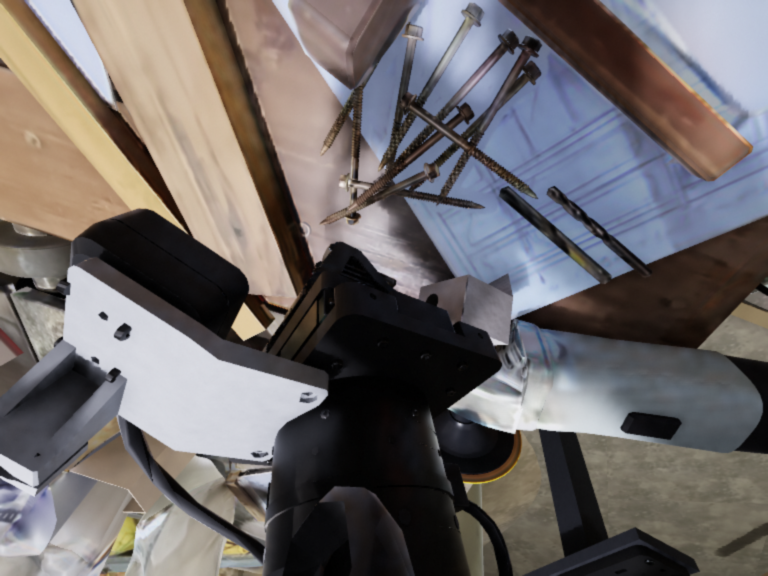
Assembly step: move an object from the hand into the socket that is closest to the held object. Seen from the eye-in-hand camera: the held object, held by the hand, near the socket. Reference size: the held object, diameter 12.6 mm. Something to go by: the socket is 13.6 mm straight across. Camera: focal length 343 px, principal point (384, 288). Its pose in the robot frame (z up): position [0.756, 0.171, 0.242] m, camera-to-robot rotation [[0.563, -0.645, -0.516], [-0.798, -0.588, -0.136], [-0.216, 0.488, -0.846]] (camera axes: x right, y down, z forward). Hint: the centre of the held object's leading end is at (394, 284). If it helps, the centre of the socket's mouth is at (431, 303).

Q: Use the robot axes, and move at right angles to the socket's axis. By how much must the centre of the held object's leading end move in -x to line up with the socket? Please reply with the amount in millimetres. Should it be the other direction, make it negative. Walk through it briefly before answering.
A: Move down in the image ≈ 1.7 mm, along [-0.83, -0.22, 0.52]
Move away from the camera ≈ -1.9 mm, along [-0.56, 0.33, -0.76]
x: 1.7 × -0.83 + -1.9 × -0.56 = -0.3 mm
So: 0.3

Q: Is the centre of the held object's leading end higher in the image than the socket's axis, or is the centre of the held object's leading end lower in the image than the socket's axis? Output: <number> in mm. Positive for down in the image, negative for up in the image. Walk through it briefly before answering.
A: Leading end at (394, 284), socket at (431, 303)
Gap along the axis ≈ 30.2 mm
Pushed straight in, it lands at (430, 300)
Its miss has a component of 2.6 px up in the image
Scale that way ≈ 1.51 px/mm
Offset = 2.6 / 1.51 = 1.7 mm
So: -1.7

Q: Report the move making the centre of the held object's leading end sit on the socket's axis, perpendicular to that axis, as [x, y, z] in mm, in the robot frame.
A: [-0.4, -1.0, 2.3]

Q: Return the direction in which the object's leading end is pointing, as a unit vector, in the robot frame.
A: [0.02, -0.93, -0.37]

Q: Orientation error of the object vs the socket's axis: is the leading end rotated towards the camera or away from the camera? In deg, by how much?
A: 2° towards

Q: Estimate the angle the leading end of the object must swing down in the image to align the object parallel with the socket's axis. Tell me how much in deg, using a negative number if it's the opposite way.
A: 0

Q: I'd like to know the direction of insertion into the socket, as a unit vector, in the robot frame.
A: [0.00, -0.92, -0.40]

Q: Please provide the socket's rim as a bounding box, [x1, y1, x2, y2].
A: [424, 293, 438, 312]

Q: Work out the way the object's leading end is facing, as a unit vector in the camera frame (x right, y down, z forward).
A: [0.83, 0.36, 0.43]

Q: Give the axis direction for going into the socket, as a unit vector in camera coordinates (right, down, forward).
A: [0.82, 0.35, 0.46]
